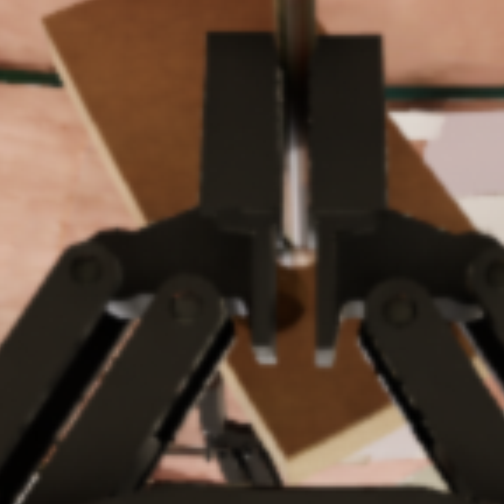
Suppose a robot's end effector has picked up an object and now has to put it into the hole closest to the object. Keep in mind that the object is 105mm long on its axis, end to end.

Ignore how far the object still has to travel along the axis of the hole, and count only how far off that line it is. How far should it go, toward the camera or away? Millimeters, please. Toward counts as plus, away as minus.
-4 mm

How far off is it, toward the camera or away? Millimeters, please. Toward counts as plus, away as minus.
+4 mm

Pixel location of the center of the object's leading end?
x=297, y=242

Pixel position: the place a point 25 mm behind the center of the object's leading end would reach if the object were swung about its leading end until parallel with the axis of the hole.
x=292, y=151

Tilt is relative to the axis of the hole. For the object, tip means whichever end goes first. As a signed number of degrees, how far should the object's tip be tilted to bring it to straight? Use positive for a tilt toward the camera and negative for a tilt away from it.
-2°

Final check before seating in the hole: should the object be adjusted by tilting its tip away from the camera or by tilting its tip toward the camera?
It should be adjusted by tilting its tip 2° away from the camera.

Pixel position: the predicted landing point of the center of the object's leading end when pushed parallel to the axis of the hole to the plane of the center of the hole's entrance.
x=300, y=316

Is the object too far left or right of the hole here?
right

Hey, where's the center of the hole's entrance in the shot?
x=267, y=297
